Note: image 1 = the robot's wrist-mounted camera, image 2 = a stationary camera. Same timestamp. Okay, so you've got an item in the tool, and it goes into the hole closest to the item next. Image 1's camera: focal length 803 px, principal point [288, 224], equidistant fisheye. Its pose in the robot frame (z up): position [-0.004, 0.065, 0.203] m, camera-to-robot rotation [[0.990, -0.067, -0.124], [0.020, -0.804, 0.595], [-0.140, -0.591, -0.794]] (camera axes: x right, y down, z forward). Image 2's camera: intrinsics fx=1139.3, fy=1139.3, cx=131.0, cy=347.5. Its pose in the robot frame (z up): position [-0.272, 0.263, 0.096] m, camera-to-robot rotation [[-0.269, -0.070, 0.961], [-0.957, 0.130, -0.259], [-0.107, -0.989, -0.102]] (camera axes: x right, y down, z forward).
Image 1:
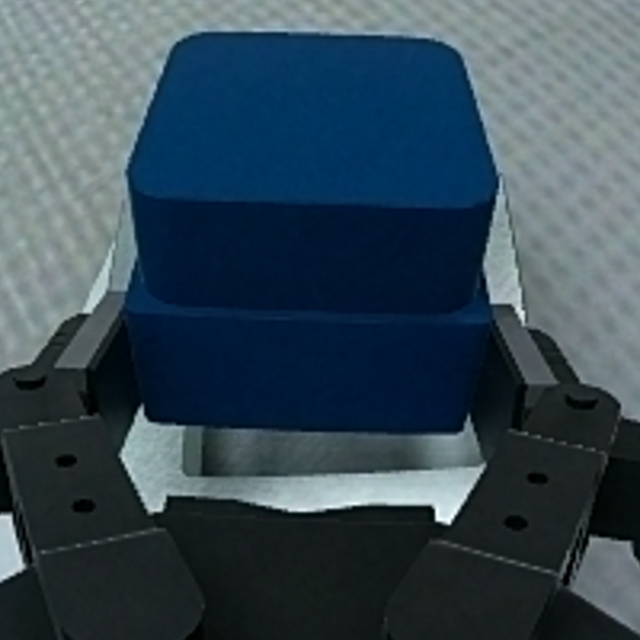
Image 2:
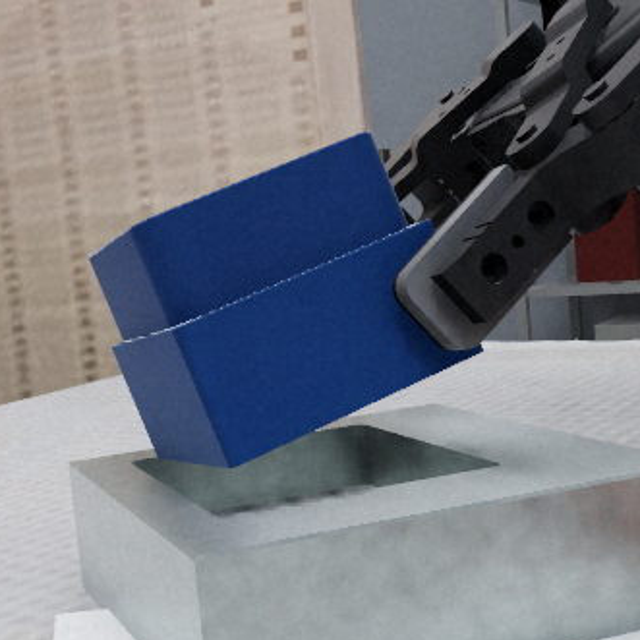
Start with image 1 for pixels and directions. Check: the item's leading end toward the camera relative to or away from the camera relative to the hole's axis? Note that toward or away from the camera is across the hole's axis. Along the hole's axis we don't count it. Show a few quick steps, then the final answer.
Image 1: lower end at [308, 316], hole at [331, 338]
Image 2: lower end at [307, 408], hole at [300, 463]
Let g be the gap along the axis, d the offset away from image 1's camera, and s the offset to the right in image 1
s ≈ -4.0 mm
In image 1 it looks 5.8 mm out along the axis: 0.48 g + 0.88 d + 0.02 s = 5.8
In image 2 it looks 12.8 mm out along the axis: 0.98 g - 0.12 d + 0.18 s = 12.8
Solving: g = 13.7 mm, d = -0.8 mm
Answer: Toward

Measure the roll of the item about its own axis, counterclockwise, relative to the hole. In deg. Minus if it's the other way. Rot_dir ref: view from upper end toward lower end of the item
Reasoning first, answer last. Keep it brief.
Across its lower end, its midline runs from [166, 310] to [450, 320]
Matched to the hole, that would run from [166, 311] to [450, 319]
So it's rolled about 0°
Answer: 0

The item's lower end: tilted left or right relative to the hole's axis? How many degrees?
11° left

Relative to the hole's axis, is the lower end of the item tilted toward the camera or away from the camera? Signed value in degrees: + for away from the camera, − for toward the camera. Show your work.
If it were straight, the item would be seen about 31° from end-on
It's seen about 45° from end-on
Its upper end leans 45 - 31 = 14° away from the camera, so its lower end points toward the camera
Answer: -14
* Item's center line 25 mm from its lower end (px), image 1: [311, 228]
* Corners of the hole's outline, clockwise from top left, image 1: [202, 231], [460, 213], [489, 466], [179, 477]
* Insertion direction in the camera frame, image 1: [0.14, 0.59, 0.79]
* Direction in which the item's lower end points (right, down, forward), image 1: [-0.01, 0.78, 0.62]
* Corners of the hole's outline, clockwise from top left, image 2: [128, 461], [362, 423], [504, 464], [216, 516]
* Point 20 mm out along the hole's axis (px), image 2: [292, 382]
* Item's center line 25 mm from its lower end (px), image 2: [267, 312]
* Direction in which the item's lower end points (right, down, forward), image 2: [0.39, 0.92, 0.03]
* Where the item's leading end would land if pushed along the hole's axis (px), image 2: [312, 464]
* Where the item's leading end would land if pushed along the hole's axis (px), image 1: [315, 345]
